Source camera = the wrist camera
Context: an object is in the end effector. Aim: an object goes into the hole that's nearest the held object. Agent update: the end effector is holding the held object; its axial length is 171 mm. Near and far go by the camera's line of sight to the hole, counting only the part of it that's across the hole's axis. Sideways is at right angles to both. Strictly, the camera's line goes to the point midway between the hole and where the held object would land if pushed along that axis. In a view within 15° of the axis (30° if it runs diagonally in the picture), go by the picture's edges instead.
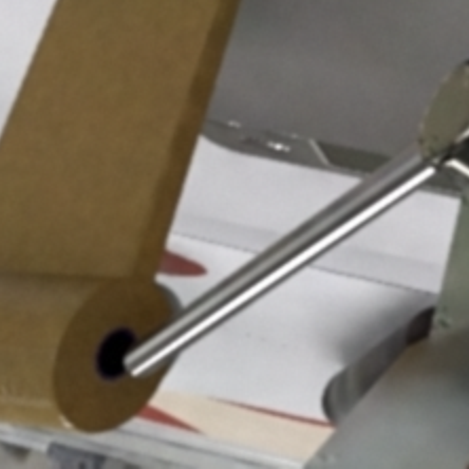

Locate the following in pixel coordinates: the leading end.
(137, 361)
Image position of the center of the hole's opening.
(116, 353)
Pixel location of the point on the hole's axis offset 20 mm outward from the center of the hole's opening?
(226, 364)
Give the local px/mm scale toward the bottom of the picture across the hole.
9.0
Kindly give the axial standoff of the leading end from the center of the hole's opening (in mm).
6.1 mm
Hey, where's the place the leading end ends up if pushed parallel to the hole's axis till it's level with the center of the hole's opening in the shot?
(105, 358)
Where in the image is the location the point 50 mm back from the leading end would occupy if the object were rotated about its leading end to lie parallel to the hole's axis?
(447, 390)
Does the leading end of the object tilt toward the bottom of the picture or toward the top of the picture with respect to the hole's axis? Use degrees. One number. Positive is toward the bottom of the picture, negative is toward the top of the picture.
21
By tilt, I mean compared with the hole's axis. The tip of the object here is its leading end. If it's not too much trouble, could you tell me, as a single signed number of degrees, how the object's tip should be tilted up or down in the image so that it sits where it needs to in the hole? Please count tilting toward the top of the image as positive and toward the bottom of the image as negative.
+21°
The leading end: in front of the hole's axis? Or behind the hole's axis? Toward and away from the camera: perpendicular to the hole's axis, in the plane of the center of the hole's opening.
In front
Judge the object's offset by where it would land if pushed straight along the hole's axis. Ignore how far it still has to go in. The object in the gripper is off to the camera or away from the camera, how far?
To the camera, 1.5 mm.
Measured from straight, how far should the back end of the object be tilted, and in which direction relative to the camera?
16°, away from the camera
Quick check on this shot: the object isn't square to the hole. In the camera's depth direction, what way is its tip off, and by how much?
Away from the camera, 16°
